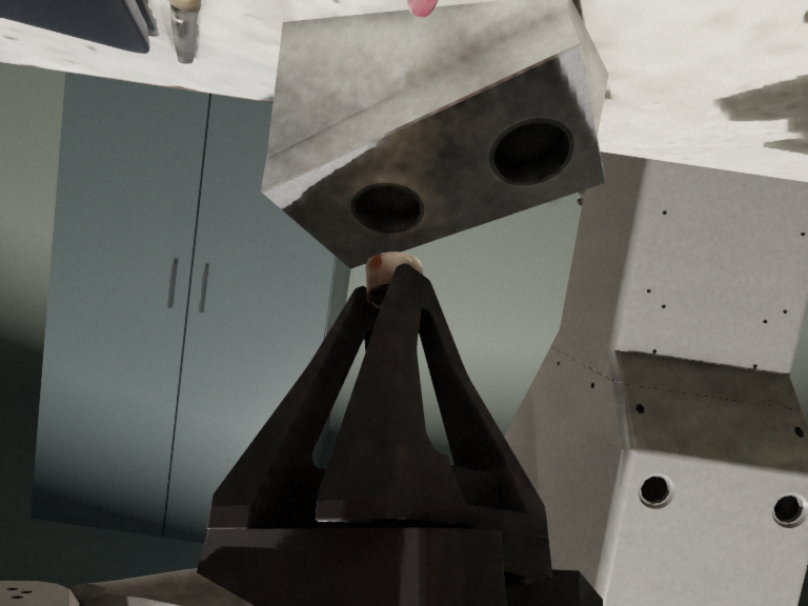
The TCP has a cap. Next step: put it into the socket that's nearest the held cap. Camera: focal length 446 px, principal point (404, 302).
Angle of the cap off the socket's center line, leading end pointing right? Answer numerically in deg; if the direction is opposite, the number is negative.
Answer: -1

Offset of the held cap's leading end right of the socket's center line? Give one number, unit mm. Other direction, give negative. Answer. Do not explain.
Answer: 2

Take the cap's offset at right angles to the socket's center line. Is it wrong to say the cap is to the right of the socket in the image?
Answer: No

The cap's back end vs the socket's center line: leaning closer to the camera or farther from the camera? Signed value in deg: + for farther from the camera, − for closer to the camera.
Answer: 4

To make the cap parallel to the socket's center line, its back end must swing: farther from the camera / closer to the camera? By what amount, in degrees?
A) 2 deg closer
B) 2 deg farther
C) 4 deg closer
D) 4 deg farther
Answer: C
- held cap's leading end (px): (394, 266)
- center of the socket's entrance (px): (388, 209)
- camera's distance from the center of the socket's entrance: 16.7 cm
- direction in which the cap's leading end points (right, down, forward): [-0.04, -0.90, 0.43]
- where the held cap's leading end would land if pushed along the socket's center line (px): (393, 211)
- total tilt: 4 deg
